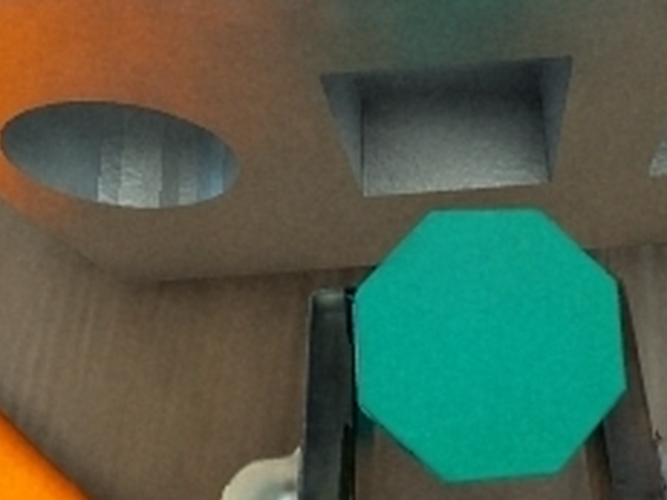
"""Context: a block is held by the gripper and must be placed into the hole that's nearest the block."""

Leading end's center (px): [462, 238]
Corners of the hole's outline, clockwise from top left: [317, 74], [574, 55], [551, 182], [362, 196]
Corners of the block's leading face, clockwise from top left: [421, 209], [550, 207], [491, 259], [396, 261]
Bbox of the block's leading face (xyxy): [396, 207, 550, 261]
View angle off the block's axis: 79°
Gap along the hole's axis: 19 mm
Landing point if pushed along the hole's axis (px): [454, 137]

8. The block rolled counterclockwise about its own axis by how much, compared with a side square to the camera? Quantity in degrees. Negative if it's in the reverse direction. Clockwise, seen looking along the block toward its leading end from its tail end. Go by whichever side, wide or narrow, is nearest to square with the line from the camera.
-10

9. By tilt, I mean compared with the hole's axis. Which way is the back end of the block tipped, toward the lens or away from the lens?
Away from the lens

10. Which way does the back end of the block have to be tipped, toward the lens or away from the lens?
Toward the lens

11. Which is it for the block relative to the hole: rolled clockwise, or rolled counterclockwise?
Clockwise

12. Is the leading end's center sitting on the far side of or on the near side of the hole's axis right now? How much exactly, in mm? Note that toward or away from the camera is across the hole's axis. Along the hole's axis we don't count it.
0 mm

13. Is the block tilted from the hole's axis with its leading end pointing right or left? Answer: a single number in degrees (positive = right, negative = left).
+1

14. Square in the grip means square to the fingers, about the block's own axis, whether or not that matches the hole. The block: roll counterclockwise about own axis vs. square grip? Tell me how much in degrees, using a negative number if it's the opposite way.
-11
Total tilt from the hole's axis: 11°
